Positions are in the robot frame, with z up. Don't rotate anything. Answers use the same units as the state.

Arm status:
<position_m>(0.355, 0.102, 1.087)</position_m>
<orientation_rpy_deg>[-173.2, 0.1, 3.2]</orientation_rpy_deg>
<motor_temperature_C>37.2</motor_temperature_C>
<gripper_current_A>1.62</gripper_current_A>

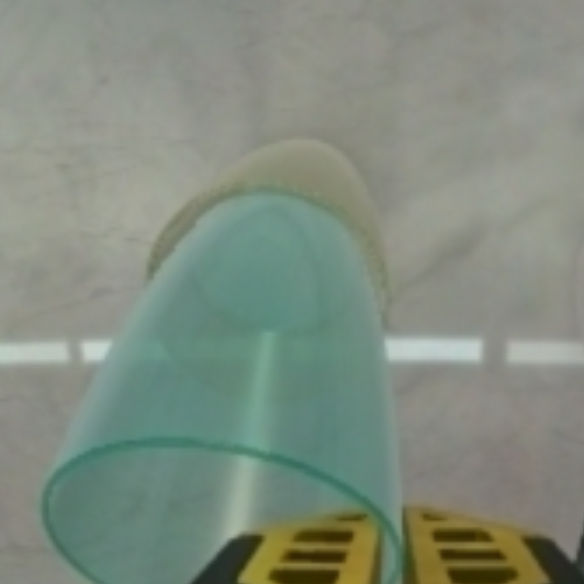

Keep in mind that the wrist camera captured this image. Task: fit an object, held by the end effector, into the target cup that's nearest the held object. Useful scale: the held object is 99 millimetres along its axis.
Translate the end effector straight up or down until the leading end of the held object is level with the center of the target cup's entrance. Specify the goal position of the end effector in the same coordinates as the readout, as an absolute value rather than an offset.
(0.355, 0.102, 1.078)

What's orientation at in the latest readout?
[-173.2, 0.1, 3.2]
